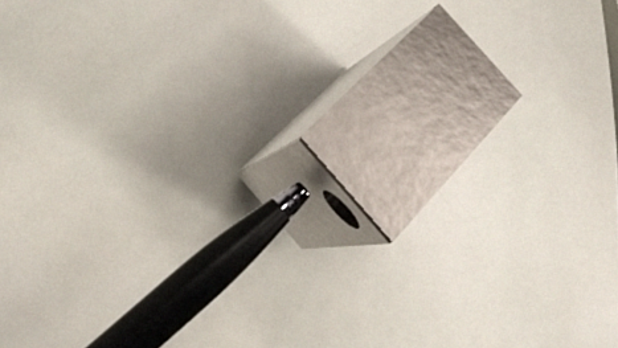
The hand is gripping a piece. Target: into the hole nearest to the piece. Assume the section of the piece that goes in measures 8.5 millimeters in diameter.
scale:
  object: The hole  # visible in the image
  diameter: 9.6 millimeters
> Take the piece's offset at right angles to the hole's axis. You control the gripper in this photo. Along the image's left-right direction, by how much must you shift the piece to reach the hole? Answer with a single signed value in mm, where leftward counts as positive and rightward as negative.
-7.7 mm

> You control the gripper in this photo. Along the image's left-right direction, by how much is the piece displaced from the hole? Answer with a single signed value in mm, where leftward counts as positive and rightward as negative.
+7.7 mm

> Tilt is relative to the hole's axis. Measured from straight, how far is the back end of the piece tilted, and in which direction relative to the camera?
5°, away from the camera

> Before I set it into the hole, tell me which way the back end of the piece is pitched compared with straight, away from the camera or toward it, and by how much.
Away from the camera by 5°

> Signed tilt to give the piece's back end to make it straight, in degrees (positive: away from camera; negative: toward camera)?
-5°

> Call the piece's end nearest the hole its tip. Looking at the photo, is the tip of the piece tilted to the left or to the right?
To the right.

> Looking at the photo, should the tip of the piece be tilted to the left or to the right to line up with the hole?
To the left.

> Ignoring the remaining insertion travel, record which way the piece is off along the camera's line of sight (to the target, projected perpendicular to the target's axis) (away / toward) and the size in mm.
Away, 3.4 mm

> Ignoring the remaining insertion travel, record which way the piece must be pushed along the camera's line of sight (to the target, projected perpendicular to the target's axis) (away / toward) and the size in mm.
Toward, 3.4 mm
